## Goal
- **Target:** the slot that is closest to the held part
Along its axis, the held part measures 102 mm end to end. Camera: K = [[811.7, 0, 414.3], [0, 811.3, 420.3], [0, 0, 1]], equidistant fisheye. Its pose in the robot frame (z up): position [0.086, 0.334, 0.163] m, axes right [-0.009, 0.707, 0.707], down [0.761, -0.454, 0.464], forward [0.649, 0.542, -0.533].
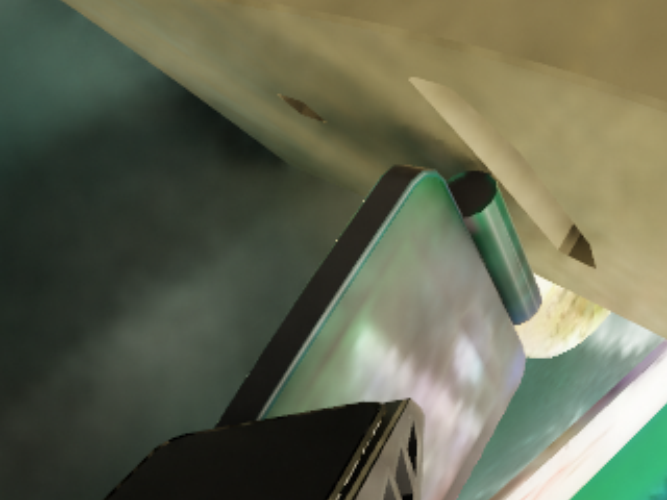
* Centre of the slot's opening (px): (527, 190)
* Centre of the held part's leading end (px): (506, 230)
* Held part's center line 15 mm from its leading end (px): (459, 310)
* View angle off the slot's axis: 76°
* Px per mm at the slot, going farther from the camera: 1.8
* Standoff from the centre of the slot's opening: 3.8 mm
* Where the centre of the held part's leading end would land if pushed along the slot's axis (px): (519, 209)
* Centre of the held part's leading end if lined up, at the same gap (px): (513, 213)
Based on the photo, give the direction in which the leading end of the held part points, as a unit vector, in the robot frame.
[-0.48, 0.86, -0.18]
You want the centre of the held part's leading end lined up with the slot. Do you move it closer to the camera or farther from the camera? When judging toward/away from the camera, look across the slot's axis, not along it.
Closer
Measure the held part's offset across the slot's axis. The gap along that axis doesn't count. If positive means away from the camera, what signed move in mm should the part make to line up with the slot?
-12.7 mm
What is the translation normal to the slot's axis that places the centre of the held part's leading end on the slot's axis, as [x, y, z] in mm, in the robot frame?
[-7.7, -7.6, 6.7]
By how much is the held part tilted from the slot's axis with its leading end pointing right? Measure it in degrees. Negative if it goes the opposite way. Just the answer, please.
0
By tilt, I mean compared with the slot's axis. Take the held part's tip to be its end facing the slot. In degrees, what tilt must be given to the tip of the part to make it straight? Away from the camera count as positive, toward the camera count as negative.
-18°
